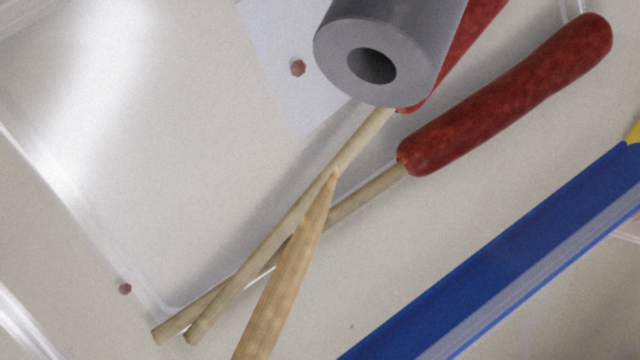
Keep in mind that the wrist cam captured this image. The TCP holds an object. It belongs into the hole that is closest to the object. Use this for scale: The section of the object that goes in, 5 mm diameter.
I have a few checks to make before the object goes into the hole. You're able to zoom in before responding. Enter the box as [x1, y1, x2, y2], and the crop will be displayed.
[190, 10, 530, 350]
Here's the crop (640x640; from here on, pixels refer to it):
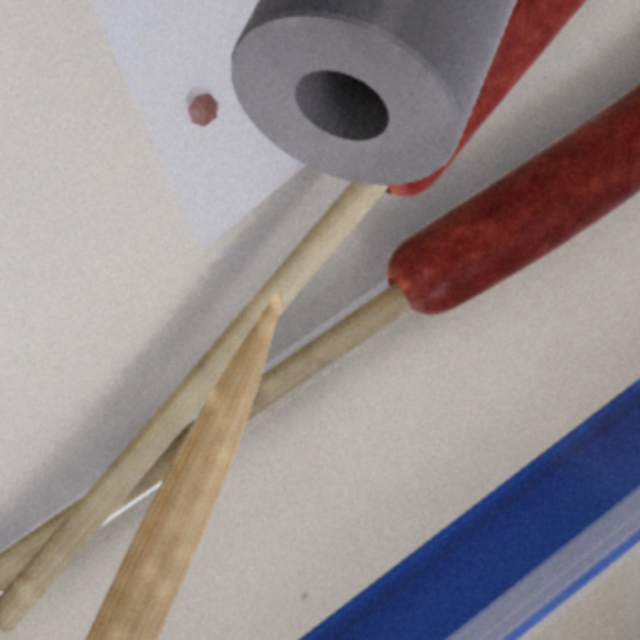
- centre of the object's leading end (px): [281, 290]
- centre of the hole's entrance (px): [341, 106]
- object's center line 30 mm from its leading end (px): [141, 594]
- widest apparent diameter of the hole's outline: 100 px
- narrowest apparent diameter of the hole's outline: 62 px
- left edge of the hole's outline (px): [295, 85]
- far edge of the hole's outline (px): [329, 133]
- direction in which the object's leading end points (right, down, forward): [0.38, -0.80, 0.46]
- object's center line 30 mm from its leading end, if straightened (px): [142, 594]
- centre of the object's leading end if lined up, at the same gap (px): [249, 302]
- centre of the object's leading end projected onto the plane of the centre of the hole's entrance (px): [374, 89]
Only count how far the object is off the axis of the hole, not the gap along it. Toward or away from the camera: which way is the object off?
Toward the camera
